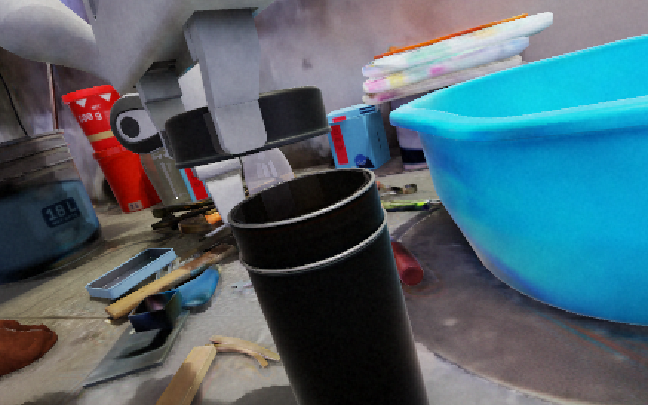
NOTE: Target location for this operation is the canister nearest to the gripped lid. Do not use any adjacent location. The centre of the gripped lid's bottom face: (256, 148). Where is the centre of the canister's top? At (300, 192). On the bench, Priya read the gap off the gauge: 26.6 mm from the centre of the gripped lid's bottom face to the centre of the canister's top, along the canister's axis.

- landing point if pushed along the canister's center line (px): (271, 194)

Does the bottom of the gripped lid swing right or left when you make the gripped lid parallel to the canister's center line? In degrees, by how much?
3° right
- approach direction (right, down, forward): [0.26, 0.91, 0.31]

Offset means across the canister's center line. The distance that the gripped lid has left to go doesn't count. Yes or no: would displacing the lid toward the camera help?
Yes

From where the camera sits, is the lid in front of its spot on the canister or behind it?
behind
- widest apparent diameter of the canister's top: 154 px
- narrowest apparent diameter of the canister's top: 41 px
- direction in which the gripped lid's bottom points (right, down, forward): [0.22, 0.95, 0.23]

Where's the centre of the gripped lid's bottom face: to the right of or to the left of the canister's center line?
left

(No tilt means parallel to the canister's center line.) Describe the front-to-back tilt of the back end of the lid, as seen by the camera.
Leaning away from the camera

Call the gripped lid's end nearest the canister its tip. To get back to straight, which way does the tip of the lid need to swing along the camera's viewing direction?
Away from the camera
